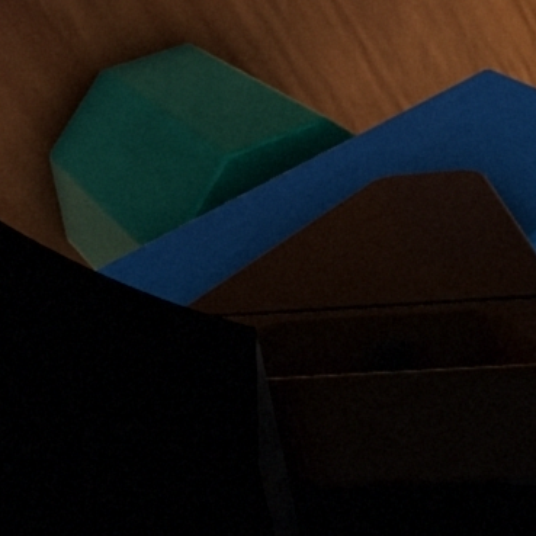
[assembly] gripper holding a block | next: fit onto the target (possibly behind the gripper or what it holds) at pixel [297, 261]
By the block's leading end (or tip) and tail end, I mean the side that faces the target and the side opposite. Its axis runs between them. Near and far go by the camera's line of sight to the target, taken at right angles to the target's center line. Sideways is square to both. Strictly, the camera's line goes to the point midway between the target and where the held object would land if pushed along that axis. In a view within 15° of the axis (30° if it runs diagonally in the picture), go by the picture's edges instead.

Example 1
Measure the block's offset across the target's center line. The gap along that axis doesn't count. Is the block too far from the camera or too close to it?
Too close to the camera, by 7.3 mm.
